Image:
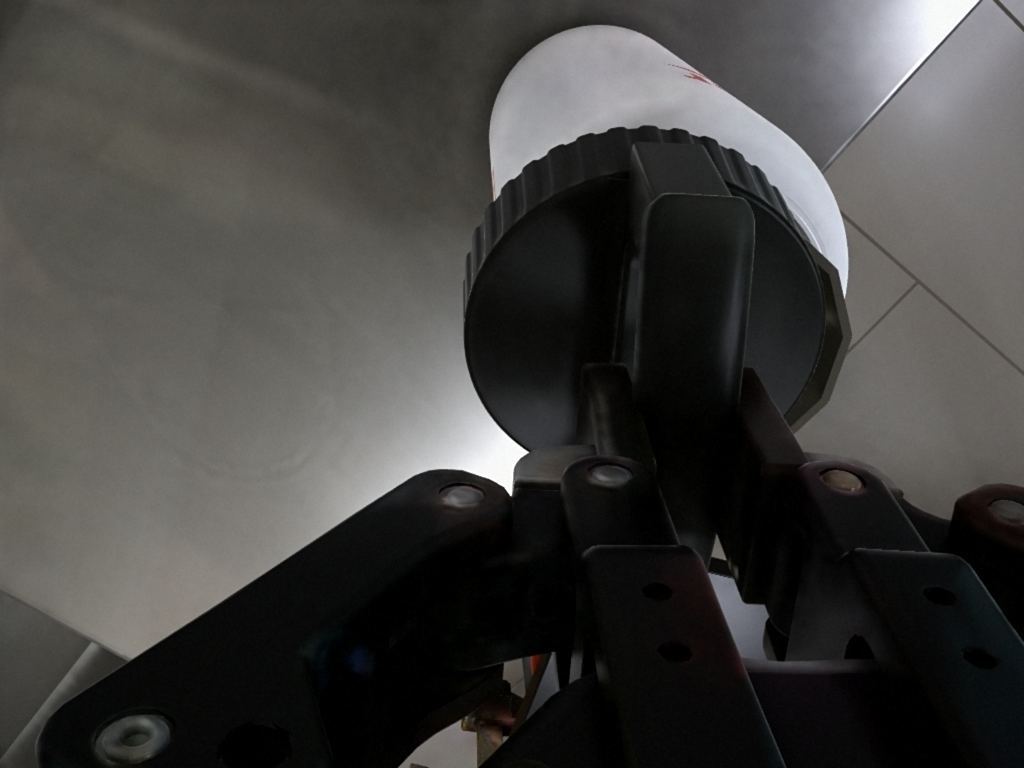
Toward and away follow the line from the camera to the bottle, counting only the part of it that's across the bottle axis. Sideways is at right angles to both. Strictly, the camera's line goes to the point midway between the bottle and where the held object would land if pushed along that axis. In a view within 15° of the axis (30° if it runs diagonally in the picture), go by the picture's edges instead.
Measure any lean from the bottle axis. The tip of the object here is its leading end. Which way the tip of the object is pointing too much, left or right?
It points too much to the right.

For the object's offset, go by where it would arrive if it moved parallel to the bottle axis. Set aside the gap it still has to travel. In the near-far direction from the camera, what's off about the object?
It's too near the camera.

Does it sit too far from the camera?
No.

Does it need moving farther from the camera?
Yes.

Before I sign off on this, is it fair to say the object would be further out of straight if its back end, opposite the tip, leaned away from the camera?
Yes

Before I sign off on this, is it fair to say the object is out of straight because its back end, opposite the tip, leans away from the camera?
Yes

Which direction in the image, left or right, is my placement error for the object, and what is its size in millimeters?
Left, 9 mm

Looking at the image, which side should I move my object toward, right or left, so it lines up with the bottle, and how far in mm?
Right, 9 mm
